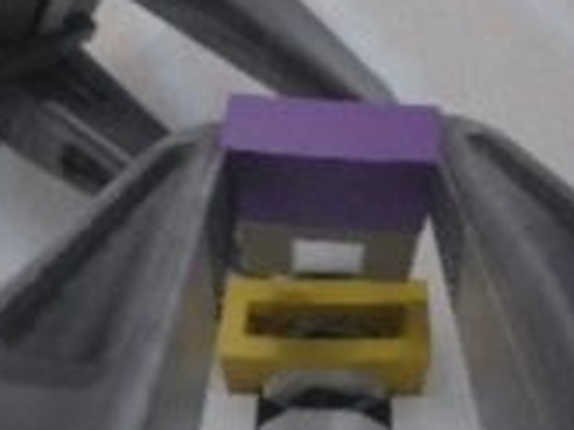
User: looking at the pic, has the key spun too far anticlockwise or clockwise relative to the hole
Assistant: clockwise

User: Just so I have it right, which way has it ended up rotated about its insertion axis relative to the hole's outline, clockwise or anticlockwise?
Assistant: Clockwise

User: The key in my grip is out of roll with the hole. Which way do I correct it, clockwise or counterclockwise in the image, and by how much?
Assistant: Counterclockwise, by 4°.

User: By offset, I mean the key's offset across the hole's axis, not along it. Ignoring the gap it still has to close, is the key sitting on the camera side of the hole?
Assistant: No

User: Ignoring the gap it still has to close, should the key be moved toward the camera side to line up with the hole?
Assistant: Yes

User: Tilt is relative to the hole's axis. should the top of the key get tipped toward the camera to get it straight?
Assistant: no

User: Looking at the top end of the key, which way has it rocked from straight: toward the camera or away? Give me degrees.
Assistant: Toward the camera, 7°

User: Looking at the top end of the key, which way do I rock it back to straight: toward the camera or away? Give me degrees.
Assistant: Away from the camera, 7°

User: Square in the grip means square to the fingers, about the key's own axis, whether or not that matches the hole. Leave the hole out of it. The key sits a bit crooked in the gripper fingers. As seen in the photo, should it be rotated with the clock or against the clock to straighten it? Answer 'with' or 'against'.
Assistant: against

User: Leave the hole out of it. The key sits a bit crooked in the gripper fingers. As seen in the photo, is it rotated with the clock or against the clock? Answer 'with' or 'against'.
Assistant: with

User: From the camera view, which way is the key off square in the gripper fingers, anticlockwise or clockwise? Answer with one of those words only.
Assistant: clockwise
